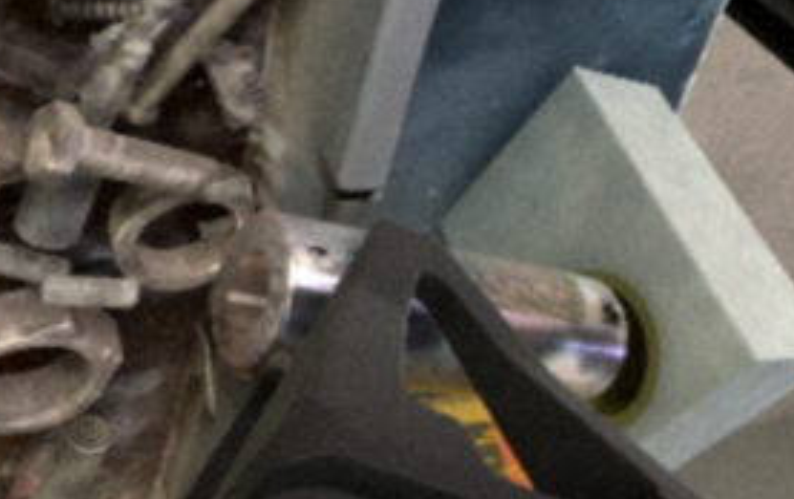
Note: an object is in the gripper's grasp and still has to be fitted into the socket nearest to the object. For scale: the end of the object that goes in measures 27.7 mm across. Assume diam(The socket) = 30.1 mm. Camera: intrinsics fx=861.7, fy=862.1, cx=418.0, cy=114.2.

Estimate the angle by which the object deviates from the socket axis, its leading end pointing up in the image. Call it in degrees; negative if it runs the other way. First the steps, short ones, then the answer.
Leading end at (580, 339)
50 mm back along its center line: (400, 316)
If it were straight, that would be at (396, 343)
The difference has a component of 27.4 px up in the image
At about 5.54 px/mm, that's 27.4 / 5.54 = 4.9 mm
Its rear end leans asin(4.9 / 50) = 6° that way, so its leading end points down in the image
So: -6
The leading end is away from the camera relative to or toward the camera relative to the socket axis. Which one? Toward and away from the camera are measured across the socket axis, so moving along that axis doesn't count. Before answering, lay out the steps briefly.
Leading end at (580, 339), socket at (594, 350)
Gap along the axis ≈ 9.9 mm
Pushed straight in, it lands at (610, 338)
Its miss has a component of 16.8 px toward the camera
Scale that way ≈ 3.37 px/mm
Offset = 16.8 / 3.37 = 5.0 mm
So: Toward
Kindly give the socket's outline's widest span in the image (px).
134
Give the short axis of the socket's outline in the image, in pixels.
99
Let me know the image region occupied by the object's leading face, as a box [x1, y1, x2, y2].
[535, 276, 630, 404]
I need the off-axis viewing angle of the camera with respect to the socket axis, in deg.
41
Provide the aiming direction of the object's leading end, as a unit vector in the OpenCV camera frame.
[0.78, 0.24, 0.58]
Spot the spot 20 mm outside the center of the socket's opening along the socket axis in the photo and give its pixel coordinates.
(532, 352)
